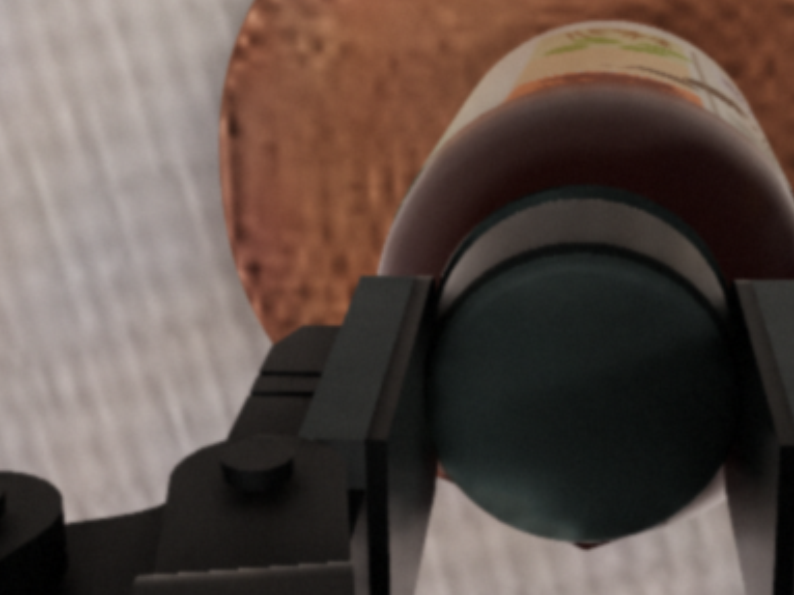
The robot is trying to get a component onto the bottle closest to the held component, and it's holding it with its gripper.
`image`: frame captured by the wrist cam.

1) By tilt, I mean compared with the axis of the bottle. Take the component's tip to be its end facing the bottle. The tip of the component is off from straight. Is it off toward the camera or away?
toward

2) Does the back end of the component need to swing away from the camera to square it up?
No

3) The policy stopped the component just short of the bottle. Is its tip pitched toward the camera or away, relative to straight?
Its tip is pitched toward the camera.

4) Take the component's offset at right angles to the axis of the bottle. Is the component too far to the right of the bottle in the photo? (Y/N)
N

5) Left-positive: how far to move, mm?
-2 mm

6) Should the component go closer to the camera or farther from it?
Farther

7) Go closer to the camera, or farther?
Farther.

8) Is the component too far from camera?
No
